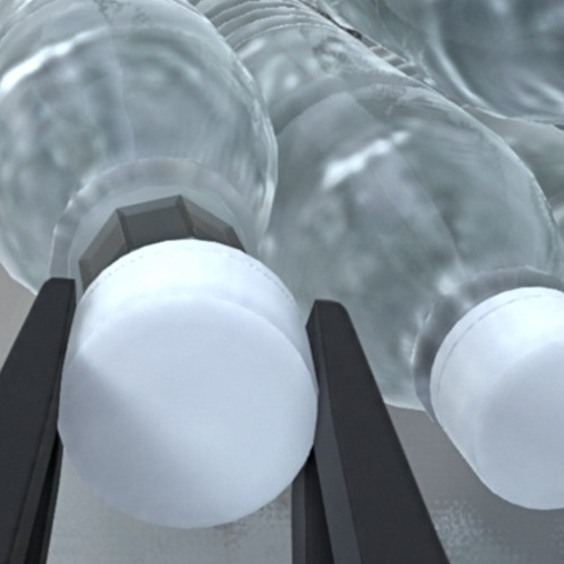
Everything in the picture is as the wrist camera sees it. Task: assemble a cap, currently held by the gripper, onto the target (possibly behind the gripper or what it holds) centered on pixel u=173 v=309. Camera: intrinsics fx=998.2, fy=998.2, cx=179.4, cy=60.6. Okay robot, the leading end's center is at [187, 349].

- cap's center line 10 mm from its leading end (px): [187, 395]
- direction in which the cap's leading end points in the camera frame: [0.01, -0.21, 0.98]
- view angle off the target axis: 30 degrees
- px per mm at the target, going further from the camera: 7.0
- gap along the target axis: 8.8 mm
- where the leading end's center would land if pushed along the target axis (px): [175, 313]
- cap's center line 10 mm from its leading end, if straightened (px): [204, 397]
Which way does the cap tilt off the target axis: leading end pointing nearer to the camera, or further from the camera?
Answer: further
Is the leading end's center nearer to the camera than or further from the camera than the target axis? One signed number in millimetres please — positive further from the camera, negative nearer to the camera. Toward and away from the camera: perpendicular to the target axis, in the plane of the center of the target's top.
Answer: 0.6
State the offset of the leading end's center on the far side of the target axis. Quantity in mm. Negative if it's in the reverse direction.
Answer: 0.6
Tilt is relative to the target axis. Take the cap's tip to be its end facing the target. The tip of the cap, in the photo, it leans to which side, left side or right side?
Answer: right
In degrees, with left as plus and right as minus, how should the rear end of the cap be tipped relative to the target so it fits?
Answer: -9°
